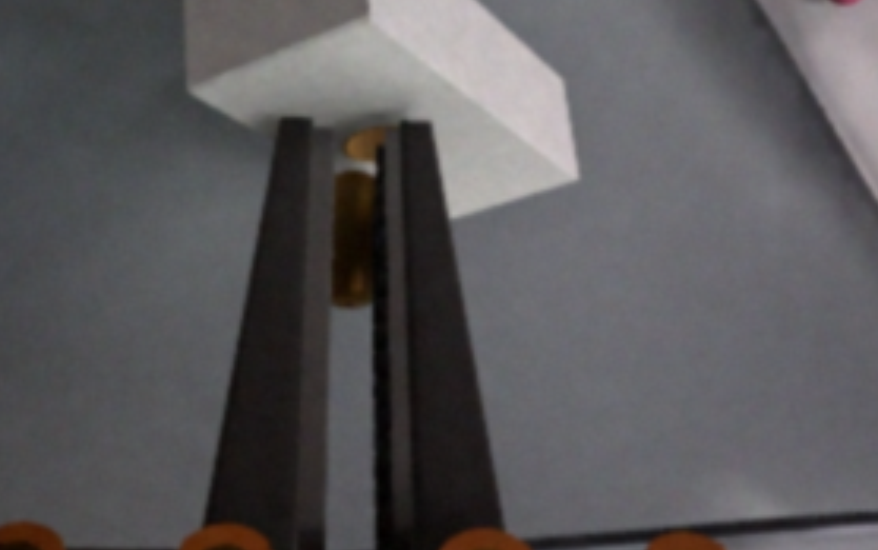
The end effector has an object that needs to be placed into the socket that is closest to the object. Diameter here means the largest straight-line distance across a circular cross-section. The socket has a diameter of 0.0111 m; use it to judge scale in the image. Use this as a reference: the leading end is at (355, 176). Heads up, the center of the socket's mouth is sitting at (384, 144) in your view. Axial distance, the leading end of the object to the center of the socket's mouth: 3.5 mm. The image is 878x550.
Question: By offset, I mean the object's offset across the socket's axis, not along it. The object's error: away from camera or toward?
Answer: Away from the camera.
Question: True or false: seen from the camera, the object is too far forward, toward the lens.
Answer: False
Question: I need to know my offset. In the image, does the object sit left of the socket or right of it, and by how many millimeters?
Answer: Left of it, 4.7 mm
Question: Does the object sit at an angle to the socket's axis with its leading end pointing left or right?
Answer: right
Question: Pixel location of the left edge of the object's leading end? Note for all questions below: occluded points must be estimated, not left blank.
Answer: (330, 175)
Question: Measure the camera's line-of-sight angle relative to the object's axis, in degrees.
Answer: 70
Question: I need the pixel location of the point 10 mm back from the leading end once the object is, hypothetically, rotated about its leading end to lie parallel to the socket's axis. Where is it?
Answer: (360, 239)
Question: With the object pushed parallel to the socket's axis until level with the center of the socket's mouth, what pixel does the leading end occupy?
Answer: (353, 155)
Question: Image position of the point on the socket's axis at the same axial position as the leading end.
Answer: (386, 166)
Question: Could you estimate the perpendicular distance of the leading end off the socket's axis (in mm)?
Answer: 5.5
